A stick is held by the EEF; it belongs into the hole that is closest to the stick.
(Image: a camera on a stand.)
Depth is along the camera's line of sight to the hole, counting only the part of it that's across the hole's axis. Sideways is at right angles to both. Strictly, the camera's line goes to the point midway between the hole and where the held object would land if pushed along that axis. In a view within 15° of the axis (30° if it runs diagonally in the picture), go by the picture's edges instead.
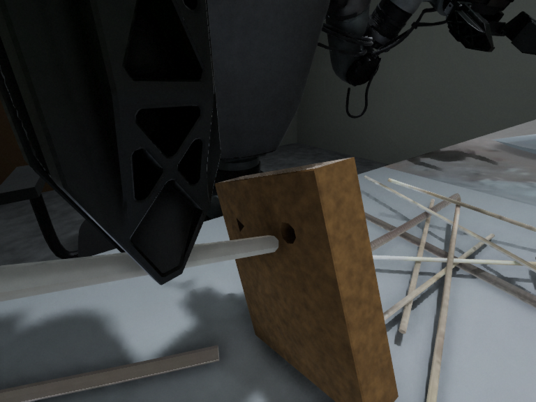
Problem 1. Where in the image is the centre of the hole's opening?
x=287, y=233

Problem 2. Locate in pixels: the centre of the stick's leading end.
x=271, y=243

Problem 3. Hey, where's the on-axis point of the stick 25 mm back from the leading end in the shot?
x=220, y=251

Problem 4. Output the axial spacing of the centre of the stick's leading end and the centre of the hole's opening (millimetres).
1.9

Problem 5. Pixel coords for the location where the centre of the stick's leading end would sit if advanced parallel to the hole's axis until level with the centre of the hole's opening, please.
x=275, y=242

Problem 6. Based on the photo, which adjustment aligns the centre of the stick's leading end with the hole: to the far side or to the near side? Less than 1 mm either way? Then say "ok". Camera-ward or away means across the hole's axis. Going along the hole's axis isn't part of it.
Near side

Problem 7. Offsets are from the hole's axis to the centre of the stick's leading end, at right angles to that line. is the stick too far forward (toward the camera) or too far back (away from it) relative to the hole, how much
too far back, 10.2 mm

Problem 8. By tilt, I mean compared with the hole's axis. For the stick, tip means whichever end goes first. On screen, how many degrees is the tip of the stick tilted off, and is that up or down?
10°, down

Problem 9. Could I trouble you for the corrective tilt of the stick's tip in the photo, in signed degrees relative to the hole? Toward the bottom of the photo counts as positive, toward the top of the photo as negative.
-10°

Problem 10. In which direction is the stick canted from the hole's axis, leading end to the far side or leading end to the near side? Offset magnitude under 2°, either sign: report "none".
Far side
